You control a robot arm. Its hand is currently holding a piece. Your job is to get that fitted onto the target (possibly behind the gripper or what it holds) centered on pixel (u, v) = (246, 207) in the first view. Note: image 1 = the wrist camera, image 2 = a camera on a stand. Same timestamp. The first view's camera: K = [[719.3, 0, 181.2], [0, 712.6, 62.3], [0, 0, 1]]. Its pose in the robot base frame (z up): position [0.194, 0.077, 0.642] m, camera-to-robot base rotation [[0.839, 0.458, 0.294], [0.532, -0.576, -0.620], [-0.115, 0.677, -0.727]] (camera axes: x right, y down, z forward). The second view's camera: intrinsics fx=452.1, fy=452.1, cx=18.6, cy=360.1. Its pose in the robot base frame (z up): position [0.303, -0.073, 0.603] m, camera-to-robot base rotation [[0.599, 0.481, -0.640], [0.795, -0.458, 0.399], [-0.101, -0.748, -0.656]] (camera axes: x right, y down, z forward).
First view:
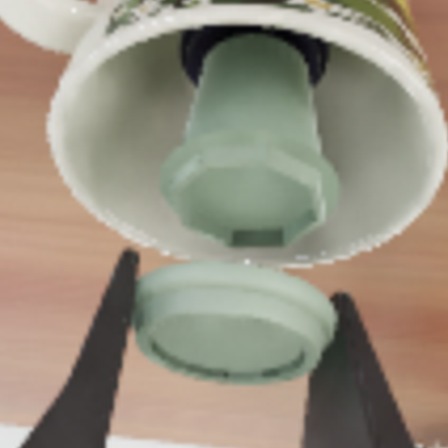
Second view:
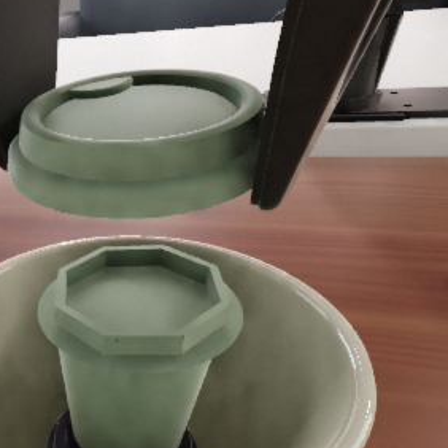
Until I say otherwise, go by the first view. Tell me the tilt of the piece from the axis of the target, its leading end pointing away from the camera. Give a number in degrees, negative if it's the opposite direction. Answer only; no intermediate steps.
-4.0
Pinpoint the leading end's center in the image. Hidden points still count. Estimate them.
(229,310)
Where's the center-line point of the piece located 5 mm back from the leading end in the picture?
(227,339)
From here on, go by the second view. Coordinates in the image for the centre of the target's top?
(137,284)
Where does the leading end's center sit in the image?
(133,157)
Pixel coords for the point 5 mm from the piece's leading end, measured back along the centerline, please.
(135,119)
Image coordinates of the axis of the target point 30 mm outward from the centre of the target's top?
(153,87)
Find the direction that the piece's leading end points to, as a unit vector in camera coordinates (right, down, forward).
[0.12, 0.70, 0.70]
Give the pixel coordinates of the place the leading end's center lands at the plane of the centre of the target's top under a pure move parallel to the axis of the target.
(125,285)
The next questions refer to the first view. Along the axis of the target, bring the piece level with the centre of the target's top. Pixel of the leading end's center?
(236,208)
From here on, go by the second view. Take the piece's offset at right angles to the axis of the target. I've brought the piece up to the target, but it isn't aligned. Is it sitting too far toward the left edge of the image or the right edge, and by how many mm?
The left edge, 2.0 mm
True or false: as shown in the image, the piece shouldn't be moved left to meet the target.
True
